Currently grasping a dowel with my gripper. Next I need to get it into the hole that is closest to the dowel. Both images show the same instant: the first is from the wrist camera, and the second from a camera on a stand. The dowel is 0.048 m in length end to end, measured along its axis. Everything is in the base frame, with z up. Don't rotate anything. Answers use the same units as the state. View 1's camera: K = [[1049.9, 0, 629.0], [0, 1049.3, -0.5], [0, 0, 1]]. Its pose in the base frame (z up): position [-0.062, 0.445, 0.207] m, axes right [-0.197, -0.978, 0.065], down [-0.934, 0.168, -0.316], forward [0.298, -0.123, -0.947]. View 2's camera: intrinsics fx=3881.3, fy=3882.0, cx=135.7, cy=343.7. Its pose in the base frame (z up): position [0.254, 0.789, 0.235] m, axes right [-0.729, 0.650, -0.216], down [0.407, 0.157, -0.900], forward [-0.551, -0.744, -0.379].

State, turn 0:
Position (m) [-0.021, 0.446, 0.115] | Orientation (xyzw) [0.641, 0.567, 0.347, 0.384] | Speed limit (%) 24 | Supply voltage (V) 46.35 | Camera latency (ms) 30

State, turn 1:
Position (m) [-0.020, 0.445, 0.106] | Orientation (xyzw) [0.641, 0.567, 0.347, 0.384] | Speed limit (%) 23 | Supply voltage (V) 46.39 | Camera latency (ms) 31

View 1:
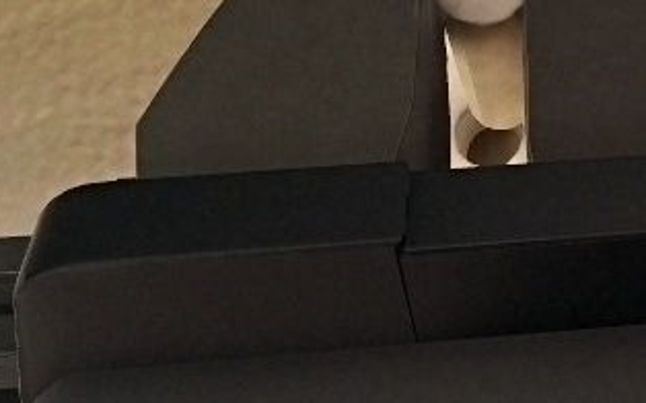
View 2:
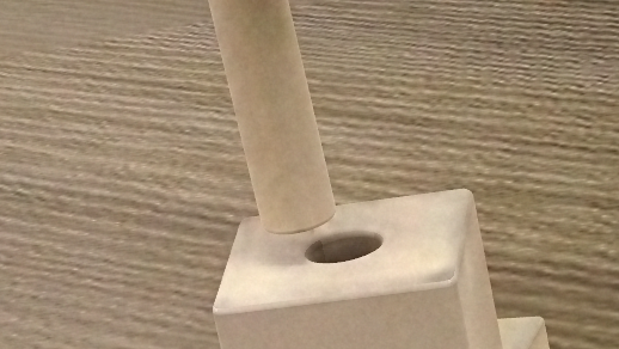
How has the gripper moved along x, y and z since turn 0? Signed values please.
[0.001, -0.001, -0.009]
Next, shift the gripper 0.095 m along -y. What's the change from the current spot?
[0.000, -0.095, 0.000]
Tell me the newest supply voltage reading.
46.39 V
